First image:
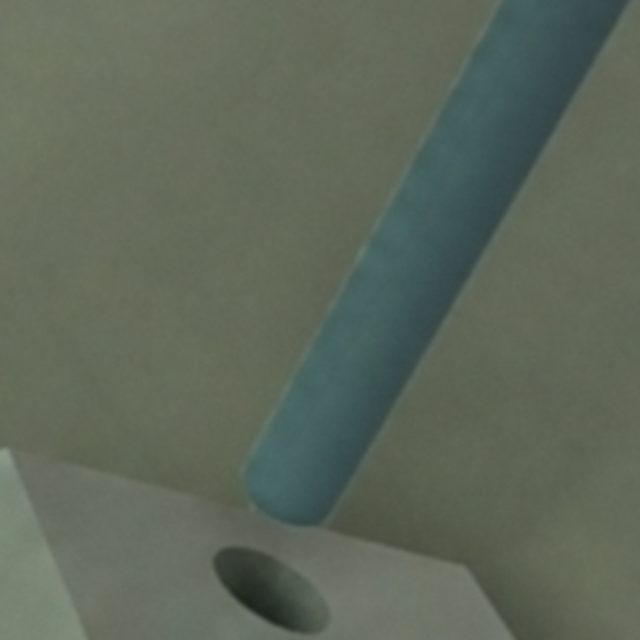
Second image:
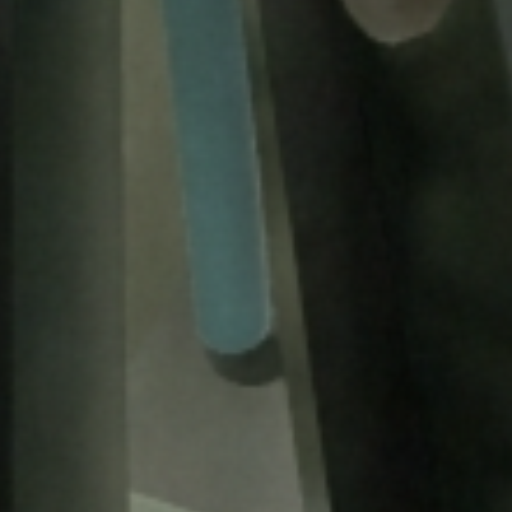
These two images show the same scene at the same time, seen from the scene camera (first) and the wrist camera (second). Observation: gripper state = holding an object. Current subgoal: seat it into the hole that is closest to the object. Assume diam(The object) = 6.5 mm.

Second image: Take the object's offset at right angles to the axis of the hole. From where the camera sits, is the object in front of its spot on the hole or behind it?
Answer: in front
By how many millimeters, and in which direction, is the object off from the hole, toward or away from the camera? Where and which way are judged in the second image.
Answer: 2.4 mm toward the camera
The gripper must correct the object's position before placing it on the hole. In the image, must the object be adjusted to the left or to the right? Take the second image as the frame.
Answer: To the right
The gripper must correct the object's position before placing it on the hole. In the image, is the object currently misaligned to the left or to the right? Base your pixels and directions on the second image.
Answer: To the left
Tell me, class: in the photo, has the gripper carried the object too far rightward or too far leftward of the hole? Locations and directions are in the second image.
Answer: It has carried it too far leftward.
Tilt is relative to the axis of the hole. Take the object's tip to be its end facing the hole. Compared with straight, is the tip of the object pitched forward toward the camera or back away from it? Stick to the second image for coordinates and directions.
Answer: The tip is pitched back away from the camera.
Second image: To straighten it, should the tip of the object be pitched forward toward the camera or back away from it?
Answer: The tip should be pitched forward toward the camera.
